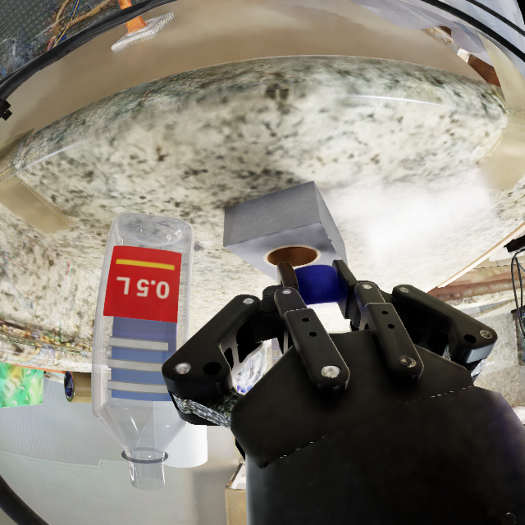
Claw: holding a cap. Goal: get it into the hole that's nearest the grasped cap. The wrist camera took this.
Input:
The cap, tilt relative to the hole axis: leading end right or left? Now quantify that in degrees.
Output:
1° left

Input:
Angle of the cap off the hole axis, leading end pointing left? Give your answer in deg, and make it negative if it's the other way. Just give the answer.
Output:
+1

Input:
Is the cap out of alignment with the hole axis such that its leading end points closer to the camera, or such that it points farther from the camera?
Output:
Closer

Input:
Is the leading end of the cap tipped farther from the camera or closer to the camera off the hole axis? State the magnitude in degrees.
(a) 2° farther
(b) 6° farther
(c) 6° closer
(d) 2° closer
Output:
c
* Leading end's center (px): (312, 270)
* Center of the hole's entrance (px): (292, 257)
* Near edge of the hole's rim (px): (290, 246)
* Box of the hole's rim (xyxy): [267, 246, 317, 266]
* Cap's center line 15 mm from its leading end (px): (314, 294)
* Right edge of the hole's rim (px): (317, 255)
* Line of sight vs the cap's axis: 76°
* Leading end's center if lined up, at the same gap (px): (293, 272)
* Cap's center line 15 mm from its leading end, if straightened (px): (314, 293)
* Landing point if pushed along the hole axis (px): (310, 255)
